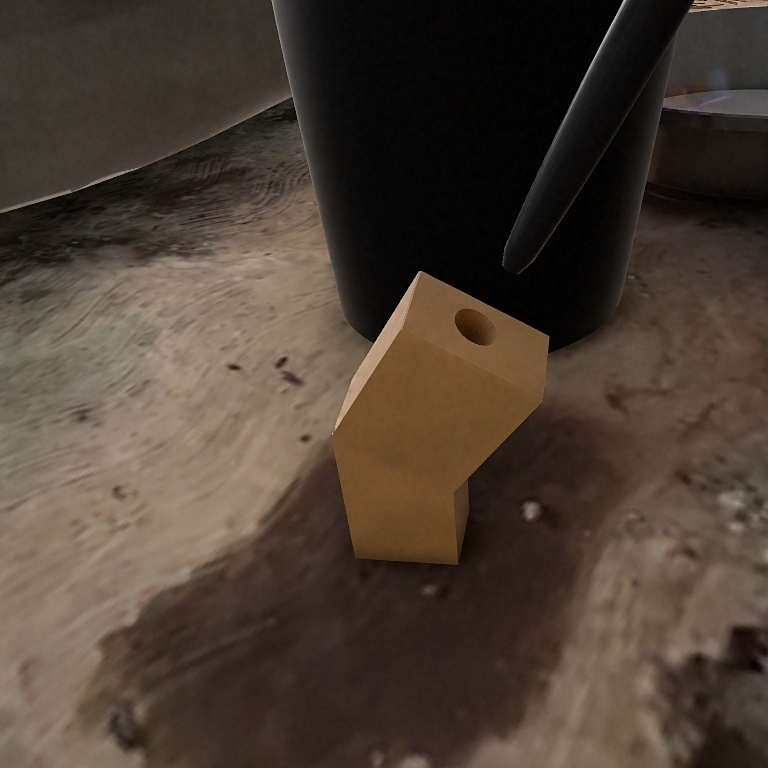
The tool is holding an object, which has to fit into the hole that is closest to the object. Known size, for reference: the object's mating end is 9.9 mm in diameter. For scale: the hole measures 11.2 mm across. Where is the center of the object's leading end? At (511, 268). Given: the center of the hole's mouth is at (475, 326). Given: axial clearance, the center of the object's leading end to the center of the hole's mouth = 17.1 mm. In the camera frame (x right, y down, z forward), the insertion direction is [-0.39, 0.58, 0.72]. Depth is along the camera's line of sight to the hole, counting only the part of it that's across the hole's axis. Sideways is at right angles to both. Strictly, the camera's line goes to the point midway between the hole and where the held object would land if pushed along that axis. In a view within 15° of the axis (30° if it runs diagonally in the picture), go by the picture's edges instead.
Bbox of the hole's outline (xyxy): [454, 308, 496, 345]
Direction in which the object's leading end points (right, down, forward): [-0.36, 0.73, 0.58]
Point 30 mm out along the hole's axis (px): (546, 234)
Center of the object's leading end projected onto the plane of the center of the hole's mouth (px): (473, 318)

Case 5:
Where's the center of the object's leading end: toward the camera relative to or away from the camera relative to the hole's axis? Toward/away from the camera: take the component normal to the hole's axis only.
Away

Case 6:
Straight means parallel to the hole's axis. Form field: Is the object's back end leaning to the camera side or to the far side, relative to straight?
The back end leans 9° to the far side.

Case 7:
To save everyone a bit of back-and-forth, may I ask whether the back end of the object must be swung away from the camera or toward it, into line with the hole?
Toward

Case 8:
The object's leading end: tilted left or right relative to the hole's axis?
Right

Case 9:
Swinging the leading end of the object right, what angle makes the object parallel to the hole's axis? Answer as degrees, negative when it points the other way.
-7
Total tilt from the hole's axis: 12 degrees
